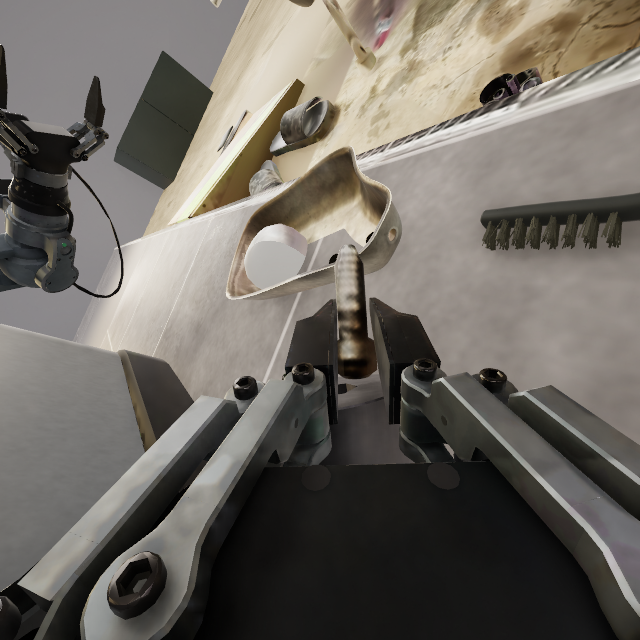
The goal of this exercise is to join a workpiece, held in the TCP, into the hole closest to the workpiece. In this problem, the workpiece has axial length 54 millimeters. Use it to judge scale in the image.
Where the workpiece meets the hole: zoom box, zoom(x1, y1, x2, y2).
zoom(260, 200, 470, 410)
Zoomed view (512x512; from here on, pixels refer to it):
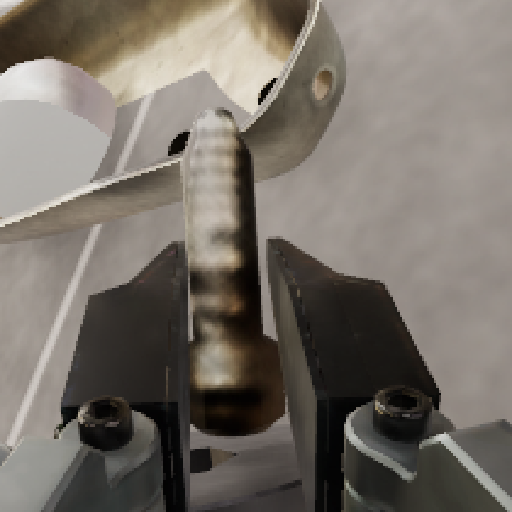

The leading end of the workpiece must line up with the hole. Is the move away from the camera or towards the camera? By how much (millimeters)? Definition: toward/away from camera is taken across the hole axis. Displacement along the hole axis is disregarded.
1.3 mm away

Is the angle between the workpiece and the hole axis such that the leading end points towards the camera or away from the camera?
away

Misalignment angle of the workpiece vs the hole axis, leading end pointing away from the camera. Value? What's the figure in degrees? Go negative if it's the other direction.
5
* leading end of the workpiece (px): [234, 430]
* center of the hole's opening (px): [176, 462]
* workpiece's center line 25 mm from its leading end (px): [224, 285]
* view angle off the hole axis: 78°
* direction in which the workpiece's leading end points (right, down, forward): [0.07, 0.99, 0.07]
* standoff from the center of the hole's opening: 4.3 mm
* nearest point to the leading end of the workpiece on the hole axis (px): [172, 438]
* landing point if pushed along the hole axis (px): [238, 455]
